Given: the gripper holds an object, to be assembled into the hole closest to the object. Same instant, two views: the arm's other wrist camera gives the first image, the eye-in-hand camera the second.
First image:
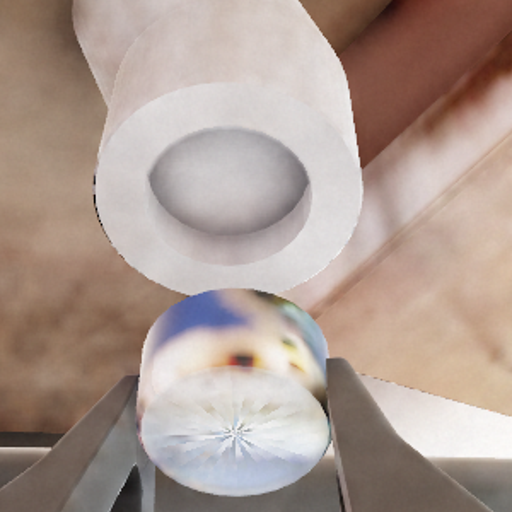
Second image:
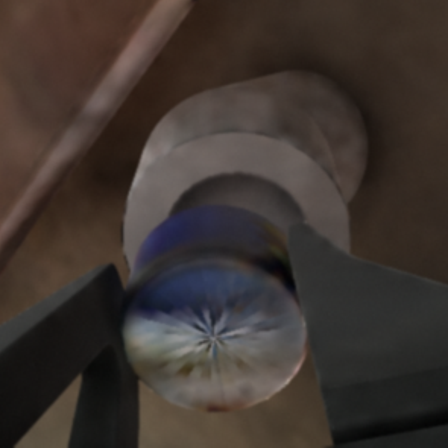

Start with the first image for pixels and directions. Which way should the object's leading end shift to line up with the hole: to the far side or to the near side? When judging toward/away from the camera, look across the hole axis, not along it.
near side
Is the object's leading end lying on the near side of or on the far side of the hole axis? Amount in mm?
8.2 mm to the far side
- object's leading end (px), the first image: [235, 359]
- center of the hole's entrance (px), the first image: [227, 199]
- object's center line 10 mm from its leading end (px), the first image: [234, 405]
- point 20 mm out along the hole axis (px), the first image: [224, 267]
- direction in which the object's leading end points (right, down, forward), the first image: [0.02, -0.56, 0.83]
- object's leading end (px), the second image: [217, 284]
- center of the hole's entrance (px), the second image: [236, 239]
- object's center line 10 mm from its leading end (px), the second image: [215, 315]
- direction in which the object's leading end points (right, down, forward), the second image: [0.02, -0.35, 0.94]
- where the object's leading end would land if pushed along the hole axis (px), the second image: [222, 205]
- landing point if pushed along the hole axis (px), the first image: [238, 235]
